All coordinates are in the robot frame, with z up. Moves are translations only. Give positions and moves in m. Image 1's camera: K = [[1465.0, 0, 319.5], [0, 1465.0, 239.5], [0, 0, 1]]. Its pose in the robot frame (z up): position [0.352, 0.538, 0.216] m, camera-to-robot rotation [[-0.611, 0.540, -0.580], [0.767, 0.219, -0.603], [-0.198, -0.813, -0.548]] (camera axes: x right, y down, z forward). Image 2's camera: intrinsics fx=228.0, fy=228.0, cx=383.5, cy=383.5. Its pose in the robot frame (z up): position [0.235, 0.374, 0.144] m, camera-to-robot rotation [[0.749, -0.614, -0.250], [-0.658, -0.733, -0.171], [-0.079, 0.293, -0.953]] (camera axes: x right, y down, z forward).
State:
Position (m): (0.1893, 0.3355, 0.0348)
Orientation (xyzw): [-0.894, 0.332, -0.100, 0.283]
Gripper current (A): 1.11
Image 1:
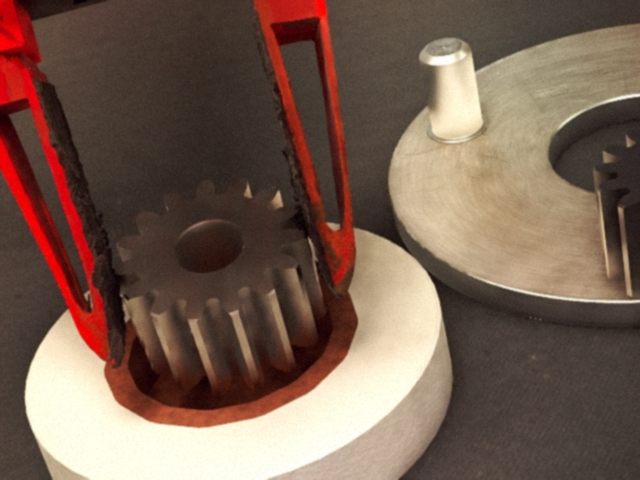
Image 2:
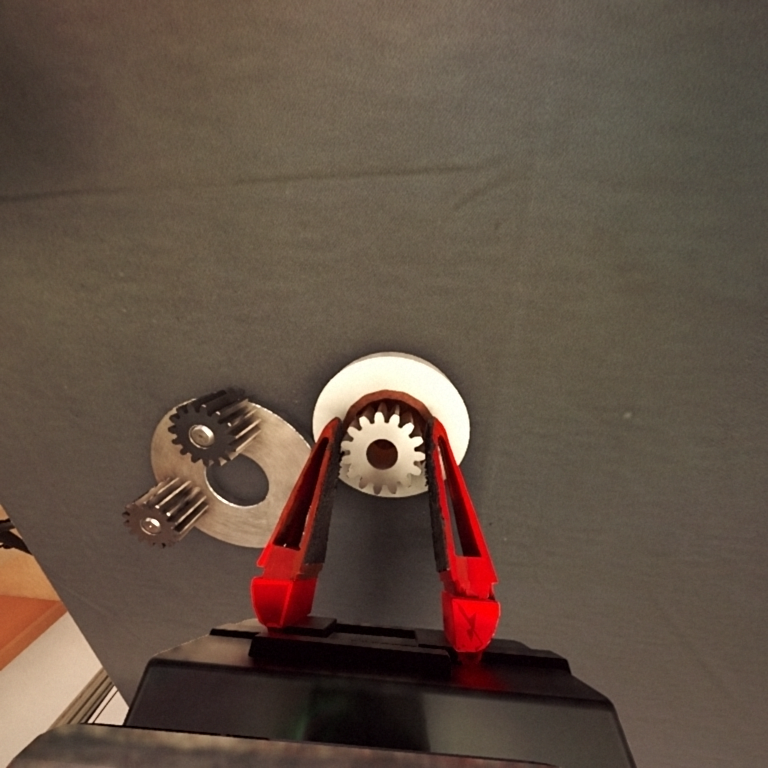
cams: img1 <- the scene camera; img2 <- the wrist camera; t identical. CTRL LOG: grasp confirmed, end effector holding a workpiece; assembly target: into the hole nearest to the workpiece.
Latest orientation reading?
[-0.894, 0.332, -0.100, 0.283]
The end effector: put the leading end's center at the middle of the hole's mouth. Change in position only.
(0.0008, -0.0019, -0.0050)
